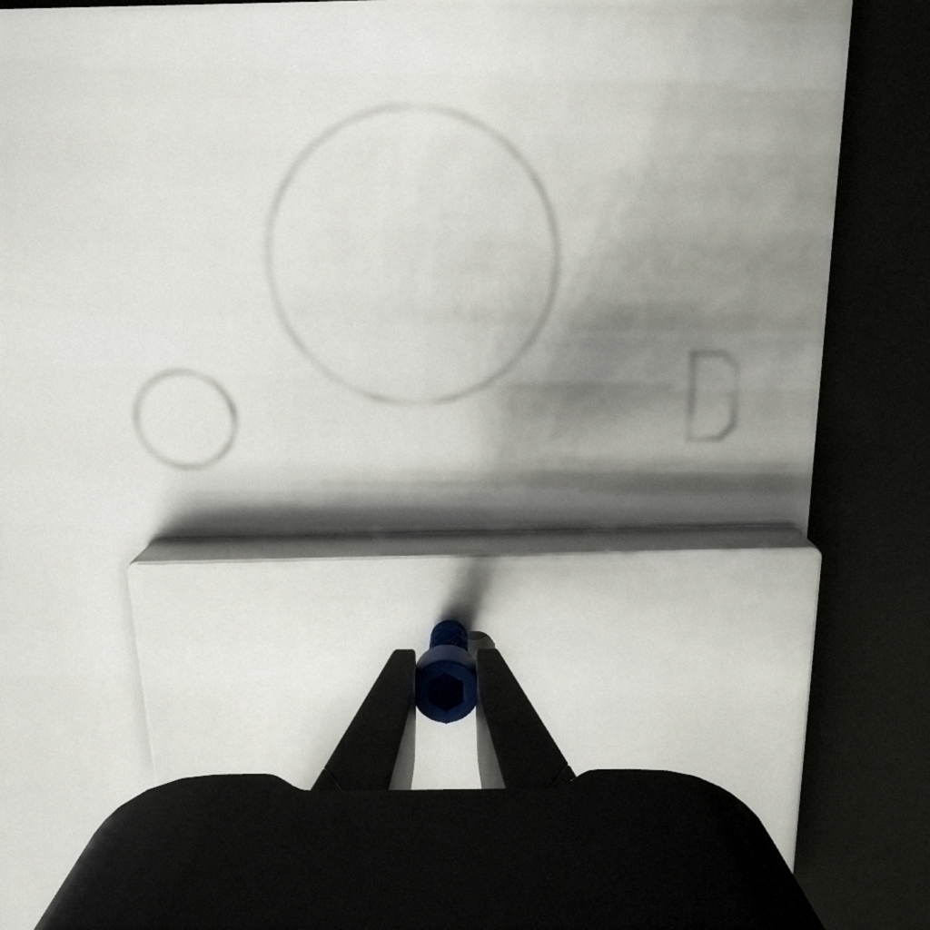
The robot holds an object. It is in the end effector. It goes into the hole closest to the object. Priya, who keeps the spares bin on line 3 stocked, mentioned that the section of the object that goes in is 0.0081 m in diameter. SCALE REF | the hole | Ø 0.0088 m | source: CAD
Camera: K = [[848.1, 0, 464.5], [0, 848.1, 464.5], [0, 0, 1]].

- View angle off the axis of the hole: 27°
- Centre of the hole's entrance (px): (475, 650)
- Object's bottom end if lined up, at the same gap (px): (475, 651)
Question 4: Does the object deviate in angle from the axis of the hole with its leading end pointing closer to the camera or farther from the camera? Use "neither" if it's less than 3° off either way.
Farther
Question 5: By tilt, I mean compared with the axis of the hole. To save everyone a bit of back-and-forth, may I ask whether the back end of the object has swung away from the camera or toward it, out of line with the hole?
Toward
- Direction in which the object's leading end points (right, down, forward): [0.01, -0.17, 0.99]
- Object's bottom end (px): (449, 636)
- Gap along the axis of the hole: 0.6 mm
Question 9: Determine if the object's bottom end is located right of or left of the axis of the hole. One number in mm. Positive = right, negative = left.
-5.7
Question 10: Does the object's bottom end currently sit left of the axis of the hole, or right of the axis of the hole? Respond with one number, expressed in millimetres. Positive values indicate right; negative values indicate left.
-5.7
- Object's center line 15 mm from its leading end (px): (447, 663)
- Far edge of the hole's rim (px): (475, 668)
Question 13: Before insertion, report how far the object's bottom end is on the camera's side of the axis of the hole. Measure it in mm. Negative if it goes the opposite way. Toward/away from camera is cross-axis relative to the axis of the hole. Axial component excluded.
3.5
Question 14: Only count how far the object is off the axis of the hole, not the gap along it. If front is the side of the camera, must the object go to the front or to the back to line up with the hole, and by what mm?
To the back, 3.5 mm.
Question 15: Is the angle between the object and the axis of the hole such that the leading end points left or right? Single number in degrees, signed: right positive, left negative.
0
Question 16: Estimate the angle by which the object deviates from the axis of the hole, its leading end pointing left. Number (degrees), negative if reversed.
0
